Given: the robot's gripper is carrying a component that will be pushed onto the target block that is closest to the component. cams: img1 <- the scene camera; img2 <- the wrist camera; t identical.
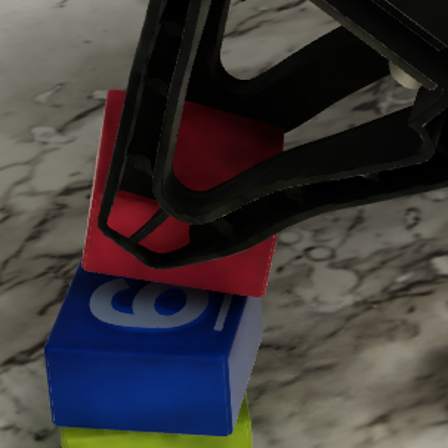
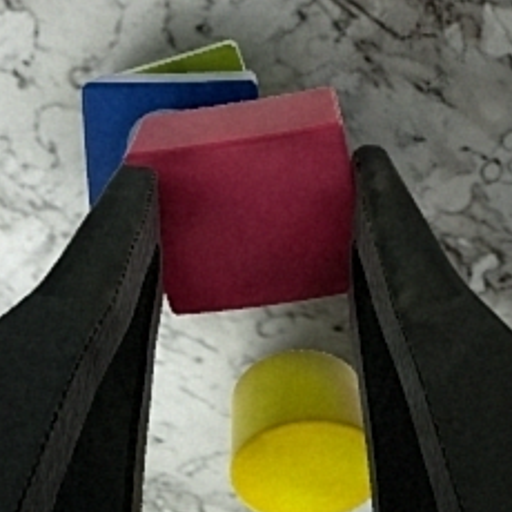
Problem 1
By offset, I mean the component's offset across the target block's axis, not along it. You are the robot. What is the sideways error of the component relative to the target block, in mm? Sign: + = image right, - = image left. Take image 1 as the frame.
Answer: +5 mm
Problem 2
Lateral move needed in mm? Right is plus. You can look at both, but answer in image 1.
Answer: -5 mm
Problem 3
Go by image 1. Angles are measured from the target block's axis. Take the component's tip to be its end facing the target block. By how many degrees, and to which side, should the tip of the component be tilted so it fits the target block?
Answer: 12° to the right
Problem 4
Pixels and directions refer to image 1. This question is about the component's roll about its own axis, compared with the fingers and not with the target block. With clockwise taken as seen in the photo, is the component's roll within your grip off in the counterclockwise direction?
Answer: Yes
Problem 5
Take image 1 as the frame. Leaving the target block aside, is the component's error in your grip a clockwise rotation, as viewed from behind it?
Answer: No
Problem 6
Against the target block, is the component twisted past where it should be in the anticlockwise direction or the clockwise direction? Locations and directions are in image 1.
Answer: anticlockwise
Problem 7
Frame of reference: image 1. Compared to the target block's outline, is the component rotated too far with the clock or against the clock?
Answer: against
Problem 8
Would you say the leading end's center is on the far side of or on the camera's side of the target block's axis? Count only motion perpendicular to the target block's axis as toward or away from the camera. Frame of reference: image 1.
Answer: Far side
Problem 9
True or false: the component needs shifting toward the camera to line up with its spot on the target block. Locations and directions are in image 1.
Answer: True
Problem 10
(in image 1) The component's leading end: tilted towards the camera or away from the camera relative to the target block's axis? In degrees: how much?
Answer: 6° away
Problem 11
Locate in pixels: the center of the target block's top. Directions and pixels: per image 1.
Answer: (152, 300)
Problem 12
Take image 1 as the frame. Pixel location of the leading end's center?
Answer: (177, 229)
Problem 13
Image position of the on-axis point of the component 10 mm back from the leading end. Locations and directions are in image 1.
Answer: (187, 180)
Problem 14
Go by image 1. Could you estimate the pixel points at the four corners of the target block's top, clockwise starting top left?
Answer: (83, 246), (260, 255), (227, 358), (40, 348)
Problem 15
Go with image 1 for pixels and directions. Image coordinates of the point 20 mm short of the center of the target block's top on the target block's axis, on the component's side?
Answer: (143, 193)
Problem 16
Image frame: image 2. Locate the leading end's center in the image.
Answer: (254, 181)
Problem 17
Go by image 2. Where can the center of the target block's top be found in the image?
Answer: (172, 166)
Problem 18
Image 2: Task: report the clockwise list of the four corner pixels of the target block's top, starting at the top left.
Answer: (78, 82), (258, 78), (267, 244), (91, 245)
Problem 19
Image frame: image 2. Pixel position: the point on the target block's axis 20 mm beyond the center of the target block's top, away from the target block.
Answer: (158, 199)
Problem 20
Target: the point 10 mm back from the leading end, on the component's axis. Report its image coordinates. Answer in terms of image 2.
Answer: (252, 212)
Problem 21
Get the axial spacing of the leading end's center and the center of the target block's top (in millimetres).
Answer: 5
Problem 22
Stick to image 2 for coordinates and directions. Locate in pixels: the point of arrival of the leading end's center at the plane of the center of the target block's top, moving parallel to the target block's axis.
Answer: (254, 174)
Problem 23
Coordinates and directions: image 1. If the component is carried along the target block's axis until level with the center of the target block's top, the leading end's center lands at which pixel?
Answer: (180, 256)
